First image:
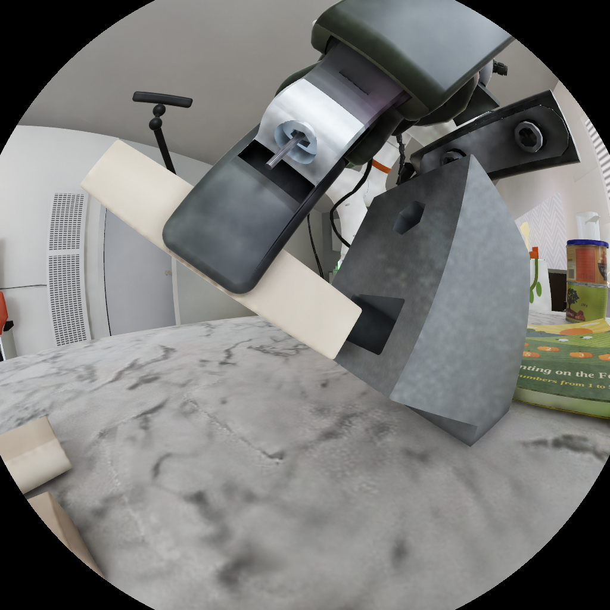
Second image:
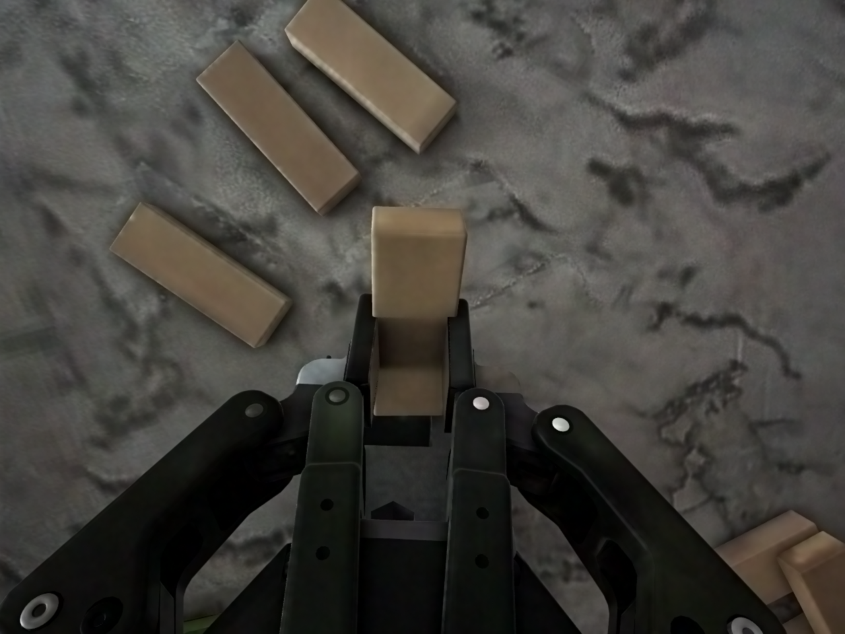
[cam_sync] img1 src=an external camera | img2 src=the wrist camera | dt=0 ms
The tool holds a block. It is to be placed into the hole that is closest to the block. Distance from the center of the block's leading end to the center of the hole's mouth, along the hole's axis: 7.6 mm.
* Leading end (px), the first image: (327, 328)
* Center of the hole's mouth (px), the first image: (364, 319)
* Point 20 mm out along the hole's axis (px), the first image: (307, 285)
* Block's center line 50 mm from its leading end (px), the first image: (176, 224)
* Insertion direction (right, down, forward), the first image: [0.83, 0.45, 0.33]
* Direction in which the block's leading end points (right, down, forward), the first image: [0.78, 0.54, 0.32]
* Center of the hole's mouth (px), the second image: (396, 429)
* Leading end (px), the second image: (408, 400)
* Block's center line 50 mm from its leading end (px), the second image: (414, 293)
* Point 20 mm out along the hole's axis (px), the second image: (397, 388)
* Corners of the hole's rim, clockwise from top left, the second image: (362, 412), (431, 415), (432, 447), (358, 444)
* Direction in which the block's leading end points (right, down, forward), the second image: [-0.06, 0.76, 0.65]
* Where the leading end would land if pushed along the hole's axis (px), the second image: (407, 415)
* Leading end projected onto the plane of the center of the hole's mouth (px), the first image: (347, 338)

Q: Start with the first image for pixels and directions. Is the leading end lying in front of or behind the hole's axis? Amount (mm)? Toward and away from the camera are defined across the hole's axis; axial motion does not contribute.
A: Behind, 3.3 mm

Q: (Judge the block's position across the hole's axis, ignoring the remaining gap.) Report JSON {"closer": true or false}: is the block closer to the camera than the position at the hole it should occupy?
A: {"closer": false}

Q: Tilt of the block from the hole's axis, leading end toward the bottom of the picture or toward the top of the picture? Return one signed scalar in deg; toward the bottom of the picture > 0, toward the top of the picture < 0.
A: 6

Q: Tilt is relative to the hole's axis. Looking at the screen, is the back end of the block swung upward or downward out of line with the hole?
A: upward

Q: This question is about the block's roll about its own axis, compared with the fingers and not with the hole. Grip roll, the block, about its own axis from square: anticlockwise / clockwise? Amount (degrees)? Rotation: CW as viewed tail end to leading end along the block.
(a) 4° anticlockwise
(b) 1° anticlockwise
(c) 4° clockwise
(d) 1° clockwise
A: a

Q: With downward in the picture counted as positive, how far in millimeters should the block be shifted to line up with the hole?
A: -7.4 mm

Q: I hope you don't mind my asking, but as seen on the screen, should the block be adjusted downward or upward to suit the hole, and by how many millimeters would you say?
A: Upward, 7.4 mm

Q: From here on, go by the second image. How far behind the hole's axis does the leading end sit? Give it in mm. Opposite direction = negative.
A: 7.1

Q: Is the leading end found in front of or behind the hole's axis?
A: Behind
